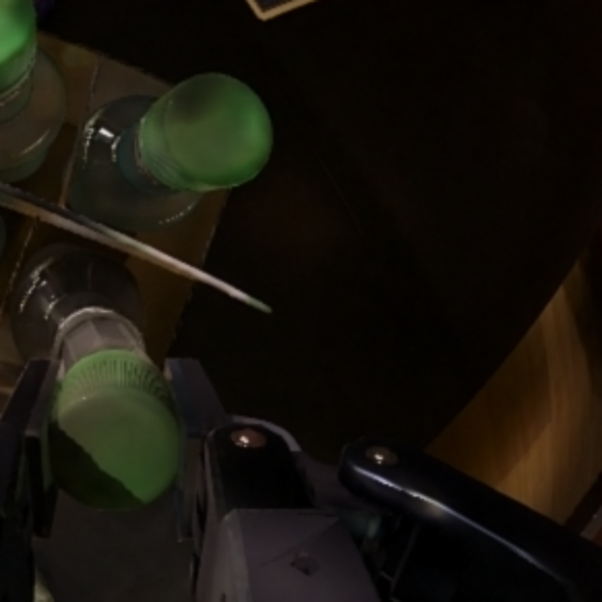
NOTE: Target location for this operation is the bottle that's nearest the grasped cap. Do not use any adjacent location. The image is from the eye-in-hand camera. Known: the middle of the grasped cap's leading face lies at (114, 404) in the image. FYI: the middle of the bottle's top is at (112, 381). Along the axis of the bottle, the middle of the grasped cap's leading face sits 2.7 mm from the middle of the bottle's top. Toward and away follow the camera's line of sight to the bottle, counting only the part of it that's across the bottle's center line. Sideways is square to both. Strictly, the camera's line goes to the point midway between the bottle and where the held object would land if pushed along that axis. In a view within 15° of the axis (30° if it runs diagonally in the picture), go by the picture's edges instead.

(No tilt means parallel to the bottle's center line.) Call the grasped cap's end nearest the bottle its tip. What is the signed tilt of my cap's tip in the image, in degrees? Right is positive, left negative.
9°

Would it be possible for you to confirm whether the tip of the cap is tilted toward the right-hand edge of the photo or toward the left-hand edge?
It is tilted toward the right-hand edge.

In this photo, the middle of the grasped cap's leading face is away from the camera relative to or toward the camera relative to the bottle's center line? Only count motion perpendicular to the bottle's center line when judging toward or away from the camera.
away

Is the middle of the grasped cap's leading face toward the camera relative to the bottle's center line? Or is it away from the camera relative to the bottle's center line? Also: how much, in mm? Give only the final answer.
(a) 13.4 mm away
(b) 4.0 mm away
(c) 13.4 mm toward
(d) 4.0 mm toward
b

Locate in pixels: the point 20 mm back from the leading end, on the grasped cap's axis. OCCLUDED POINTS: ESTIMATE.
(114, 448)

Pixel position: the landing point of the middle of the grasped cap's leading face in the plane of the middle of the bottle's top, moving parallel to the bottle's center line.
(112, 399)

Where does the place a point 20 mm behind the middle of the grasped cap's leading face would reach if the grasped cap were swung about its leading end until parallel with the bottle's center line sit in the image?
(134, 446)
